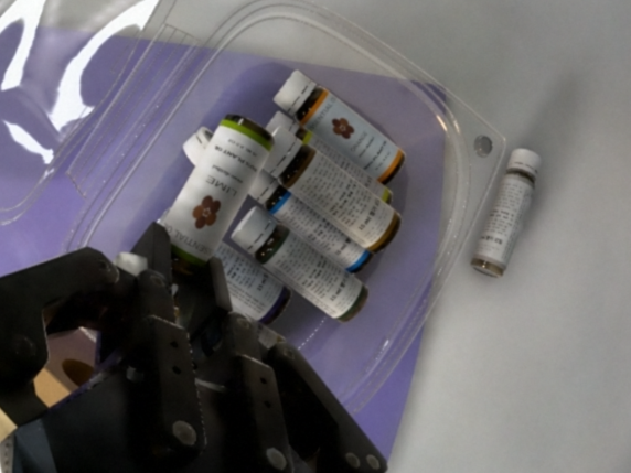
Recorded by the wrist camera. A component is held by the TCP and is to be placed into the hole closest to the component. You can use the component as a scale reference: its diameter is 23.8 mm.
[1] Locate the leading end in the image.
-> (165, 275)

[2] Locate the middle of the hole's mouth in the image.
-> (90, 378)

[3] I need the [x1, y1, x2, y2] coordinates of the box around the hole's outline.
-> [61, 358, 117, 399]

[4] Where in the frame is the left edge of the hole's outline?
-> (62, 360)

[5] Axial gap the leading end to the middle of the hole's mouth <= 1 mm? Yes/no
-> No

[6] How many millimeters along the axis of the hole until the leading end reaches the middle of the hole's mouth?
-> 56.5 mm

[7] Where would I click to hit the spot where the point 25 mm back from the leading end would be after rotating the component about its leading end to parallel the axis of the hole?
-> (198, 223)

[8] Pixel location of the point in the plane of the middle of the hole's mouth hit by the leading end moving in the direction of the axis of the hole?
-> (91, 382)

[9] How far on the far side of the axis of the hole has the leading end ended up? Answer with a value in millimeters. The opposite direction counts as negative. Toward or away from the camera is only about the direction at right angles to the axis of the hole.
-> -2.6

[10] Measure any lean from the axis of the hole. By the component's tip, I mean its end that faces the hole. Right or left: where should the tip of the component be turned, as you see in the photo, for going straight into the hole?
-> left
